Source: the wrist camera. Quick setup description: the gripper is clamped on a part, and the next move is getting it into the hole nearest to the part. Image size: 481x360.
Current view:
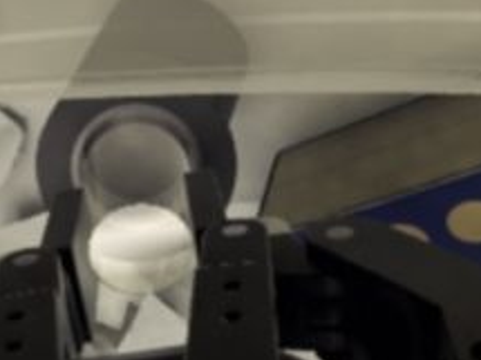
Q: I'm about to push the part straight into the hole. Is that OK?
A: No. Swing the part's rear end 11° up in the image, pivoting on its leading end. Then slide it straight in.

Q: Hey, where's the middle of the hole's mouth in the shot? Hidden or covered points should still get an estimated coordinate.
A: [136, 168]

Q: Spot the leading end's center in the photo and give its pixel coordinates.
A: [136, 171]

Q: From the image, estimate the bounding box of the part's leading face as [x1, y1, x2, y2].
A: [84, 123, 188, 217]

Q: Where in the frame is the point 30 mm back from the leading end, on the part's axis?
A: [139, 229]

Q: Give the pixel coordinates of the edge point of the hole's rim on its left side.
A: [77, 168]

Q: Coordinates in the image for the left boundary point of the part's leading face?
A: [84, 172]

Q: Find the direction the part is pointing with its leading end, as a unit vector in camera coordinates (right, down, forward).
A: [-0.03, -0.53, 0.85]

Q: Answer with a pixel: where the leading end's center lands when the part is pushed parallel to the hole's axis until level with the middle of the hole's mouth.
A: [136, 167]
